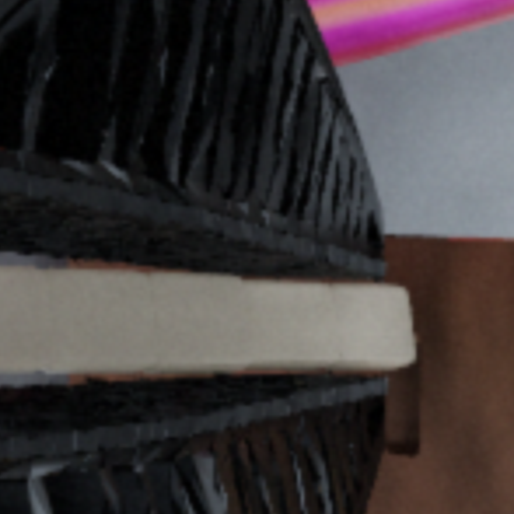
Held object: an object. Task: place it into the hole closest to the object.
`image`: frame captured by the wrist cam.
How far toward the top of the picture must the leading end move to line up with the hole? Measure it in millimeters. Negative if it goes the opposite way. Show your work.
Leading end at (403, 328), hole at (401, 393)
Gap along the axis ≈ 1.3 mm
Pushed straight in, it lands at (417, 328)
Its miss has a component of 65.1 px toward the top of the picture
Scale that way ≈ 12.34 px/mm
Offset = 65.1 / 12.34 = 5.3 mm
=> -5.3
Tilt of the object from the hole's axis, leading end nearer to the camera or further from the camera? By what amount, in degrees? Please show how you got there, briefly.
Leading end at (403, 328)
30 mm back along its center line: (28, 320)
If it were straight, that would be at (15, 315)
The difference has a component of 11.7 px nearer to the camera
At about 5.34 px/mm, that's 11.7 / 5.34 = 2.2 mm
Its rear end leans asin(2.2 / 30) = 4° that way, so its leading end points further from the camera
=> 4° further
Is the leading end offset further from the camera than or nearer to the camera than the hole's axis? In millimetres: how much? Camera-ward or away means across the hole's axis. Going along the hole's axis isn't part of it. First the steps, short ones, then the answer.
Leading end at (403, 328), hole at (401, 393)
Gap along the axis ≈ 1.3 mm
Pushed straight in, it lands at (417, 328)
Its miss has a component of 16.6 px nearer to the camera
Scale that way ≈ 6.02 px/mm
Offset = 16.6 / 6.02 = 2.8 mm
=> 2.8 mm nearer
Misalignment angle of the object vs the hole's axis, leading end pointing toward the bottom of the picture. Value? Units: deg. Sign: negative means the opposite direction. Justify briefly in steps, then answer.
Leading end at (403, 328)
30 mm back along its center line: (28, 320)
If it were straight, that would be at (15, 315)
The difference has a component of 5.2 px toward the bottom of the picture
At about 13.99 px/mm, that's 5.2 / 13.99 = 0.4 mm
Its rear end leans asin(0.4 / 30) = 1° that way, so its leading end points toward the top of the picture
=> -1
